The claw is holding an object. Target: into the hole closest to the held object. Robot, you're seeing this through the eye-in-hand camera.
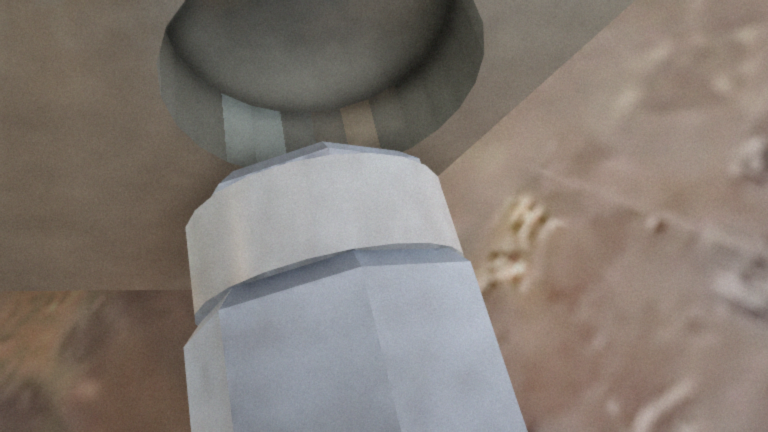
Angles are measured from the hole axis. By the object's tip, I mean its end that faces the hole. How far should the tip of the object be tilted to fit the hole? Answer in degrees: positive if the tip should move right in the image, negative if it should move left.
+2°

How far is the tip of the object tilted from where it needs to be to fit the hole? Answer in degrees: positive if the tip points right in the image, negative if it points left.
-2°

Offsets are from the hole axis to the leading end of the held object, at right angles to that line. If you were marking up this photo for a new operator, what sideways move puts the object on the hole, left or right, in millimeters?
Right, 4 mm

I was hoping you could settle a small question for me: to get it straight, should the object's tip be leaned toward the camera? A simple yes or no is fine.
No

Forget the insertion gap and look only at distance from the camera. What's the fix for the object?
Move it toward the camera.
